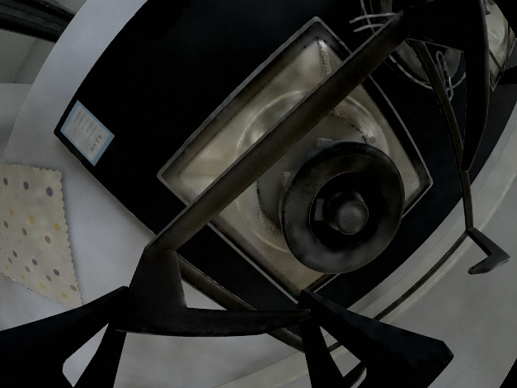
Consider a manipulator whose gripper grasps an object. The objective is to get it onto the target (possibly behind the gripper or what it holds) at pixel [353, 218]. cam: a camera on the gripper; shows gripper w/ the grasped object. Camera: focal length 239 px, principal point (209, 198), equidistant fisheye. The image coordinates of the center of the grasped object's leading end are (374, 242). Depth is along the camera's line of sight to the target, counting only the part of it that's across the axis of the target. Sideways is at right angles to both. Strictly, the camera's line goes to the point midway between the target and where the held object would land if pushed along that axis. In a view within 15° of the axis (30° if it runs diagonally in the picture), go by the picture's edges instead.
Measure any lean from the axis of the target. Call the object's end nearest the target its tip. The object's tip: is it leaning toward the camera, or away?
toward
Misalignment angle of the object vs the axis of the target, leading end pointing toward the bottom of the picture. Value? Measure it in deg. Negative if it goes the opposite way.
0
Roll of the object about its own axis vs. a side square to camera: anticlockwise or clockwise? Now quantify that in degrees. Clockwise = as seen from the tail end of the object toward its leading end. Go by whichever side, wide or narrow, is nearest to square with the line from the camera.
8 degrees clockwise
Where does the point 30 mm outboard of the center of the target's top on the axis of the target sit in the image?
(369, 234)
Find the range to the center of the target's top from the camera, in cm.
21.5 cm
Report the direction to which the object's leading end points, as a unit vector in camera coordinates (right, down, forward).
[0.01, -0.40, 0.92]
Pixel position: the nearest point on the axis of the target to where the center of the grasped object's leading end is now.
(375, 241)
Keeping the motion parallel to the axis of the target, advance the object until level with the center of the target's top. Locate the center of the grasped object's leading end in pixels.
(352, 219)
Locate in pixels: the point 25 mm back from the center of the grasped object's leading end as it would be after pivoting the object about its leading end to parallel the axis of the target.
(390, 261)
